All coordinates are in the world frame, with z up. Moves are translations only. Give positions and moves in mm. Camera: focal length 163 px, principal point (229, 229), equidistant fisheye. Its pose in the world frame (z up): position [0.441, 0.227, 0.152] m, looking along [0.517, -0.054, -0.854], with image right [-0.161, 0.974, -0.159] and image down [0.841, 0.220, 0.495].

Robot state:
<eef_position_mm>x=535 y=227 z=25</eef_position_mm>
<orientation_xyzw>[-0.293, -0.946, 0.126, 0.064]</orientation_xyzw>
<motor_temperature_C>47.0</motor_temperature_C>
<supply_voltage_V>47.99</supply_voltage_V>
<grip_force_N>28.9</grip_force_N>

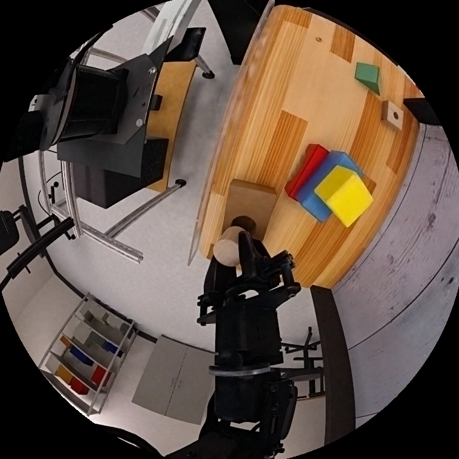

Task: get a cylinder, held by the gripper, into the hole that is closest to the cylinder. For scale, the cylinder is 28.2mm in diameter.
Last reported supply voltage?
47.99 V
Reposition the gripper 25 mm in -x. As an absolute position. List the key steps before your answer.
Now at x=535 y=227 z=25
Move by x=-25 y=0 z=0
x: 535 - 25 = 510
y: 227 + 0 = 227
z: 25 + 0 = 25
Final answer: x=510 y=227 z=25
